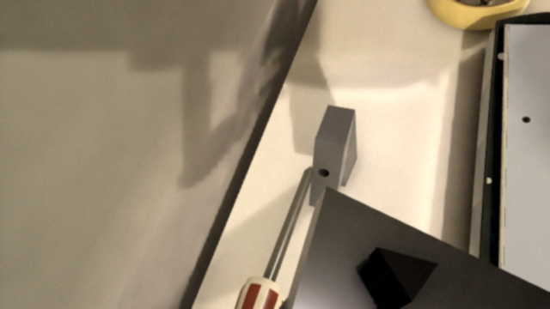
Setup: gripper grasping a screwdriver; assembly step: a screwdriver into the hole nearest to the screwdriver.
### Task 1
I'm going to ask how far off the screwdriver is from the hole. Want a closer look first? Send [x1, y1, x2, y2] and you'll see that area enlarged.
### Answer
[270, 120, 370, 220]
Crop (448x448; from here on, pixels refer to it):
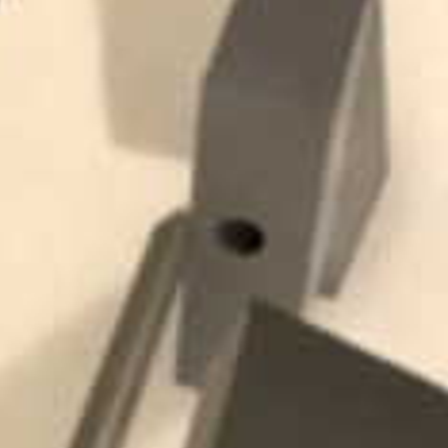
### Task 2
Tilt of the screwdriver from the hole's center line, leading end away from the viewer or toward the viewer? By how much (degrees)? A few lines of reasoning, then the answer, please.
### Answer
Leading end at (186, 201)
30 mm back along its center line: (122, 371)
If it were straight, that would be at (124, 375)
The difference has a component of 3.5 px toward the viewer
At about 5.53 px/mm, that's 3.5 / 5.53 = 0.6 mm
Its back end leans asin(0.6 / 30) = 1° that way, so its leading end points away from the viewer
Answer: Away, 1°
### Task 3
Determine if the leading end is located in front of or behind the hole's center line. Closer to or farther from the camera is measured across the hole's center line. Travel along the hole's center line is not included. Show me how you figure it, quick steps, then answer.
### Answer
Leading end at (186, 201), hole at (240, 236)
Gap along the axis ≈ 2.0 mm
Pushed straight in, it lands at (190, 191)
Its miss has a component of 26.5 px toward the viewer
Scale that way ≈ 5.5 px/mm
Offset = 26.5 / 5.5 = 4.8 mm
Answer: In front
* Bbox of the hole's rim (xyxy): [216, 218, 264, 254]
